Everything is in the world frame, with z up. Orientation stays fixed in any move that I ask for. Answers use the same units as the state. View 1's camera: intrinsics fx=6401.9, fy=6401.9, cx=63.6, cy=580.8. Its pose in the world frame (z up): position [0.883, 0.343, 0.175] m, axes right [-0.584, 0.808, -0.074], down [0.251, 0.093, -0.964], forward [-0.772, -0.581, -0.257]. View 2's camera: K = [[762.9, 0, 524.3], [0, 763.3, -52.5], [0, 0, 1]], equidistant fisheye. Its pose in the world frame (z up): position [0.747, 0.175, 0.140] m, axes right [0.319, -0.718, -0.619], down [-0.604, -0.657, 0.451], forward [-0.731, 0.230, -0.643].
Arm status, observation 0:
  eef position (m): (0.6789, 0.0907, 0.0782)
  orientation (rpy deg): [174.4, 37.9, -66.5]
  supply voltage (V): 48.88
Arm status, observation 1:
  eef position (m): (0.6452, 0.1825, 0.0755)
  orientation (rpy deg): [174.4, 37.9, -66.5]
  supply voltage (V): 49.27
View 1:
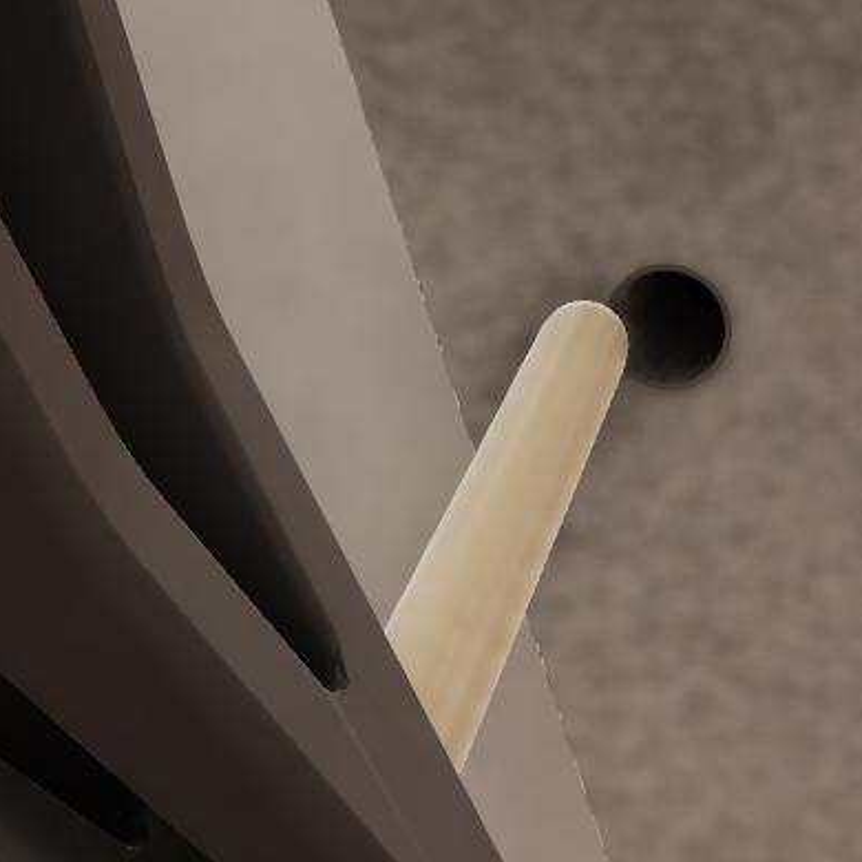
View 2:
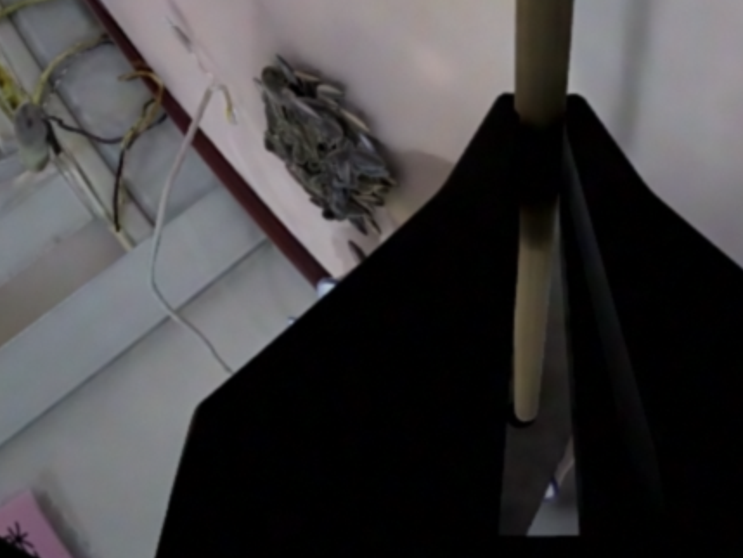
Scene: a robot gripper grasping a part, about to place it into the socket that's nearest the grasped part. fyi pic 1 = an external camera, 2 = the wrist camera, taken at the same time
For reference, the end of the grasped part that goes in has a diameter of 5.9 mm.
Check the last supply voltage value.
49.27 V
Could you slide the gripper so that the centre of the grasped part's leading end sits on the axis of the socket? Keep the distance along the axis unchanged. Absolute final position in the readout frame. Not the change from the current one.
(0.6445, 0.1847, 0.0734)
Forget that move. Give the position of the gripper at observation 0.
(0.6789, 0.0907, 0.0782)
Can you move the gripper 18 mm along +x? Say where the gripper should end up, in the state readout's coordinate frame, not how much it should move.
(0.6632, 0.1825, 0.0755)
